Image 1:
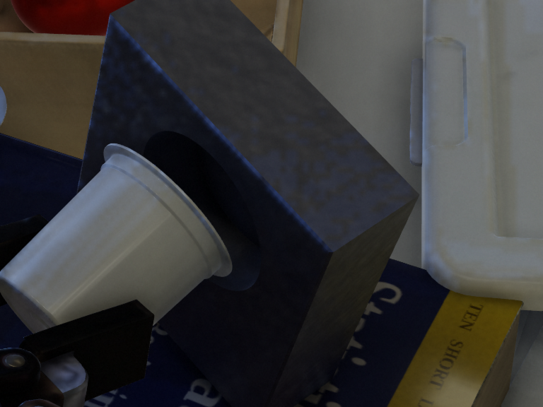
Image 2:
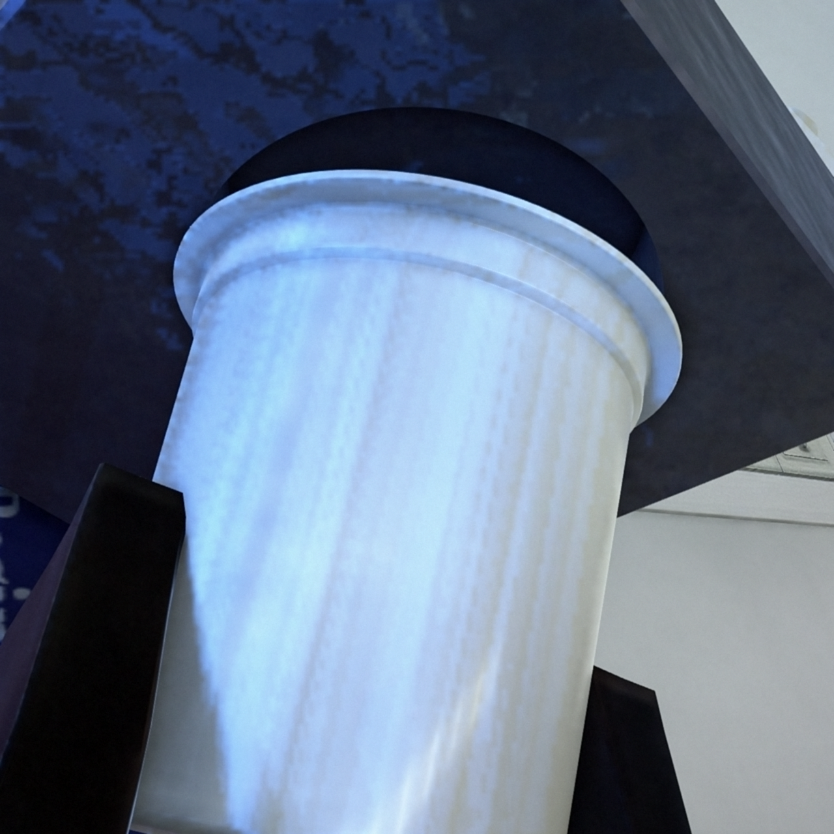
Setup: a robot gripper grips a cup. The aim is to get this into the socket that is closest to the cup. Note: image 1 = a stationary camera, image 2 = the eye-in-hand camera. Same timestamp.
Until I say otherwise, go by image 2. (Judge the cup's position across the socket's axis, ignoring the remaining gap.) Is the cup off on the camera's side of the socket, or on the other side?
the camera's side
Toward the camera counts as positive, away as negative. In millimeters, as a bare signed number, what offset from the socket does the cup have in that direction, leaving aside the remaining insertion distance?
6
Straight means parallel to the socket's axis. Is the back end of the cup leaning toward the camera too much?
No
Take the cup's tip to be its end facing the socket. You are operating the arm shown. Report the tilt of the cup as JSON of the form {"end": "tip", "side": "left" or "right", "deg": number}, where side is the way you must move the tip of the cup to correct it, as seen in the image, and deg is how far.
{"end": "tip", "side": "left", "deg": 5}
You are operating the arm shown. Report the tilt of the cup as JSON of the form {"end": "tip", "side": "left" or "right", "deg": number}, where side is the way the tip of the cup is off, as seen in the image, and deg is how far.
{"end": "tip", "side": "right", "deg": 5}
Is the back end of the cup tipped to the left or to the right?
left
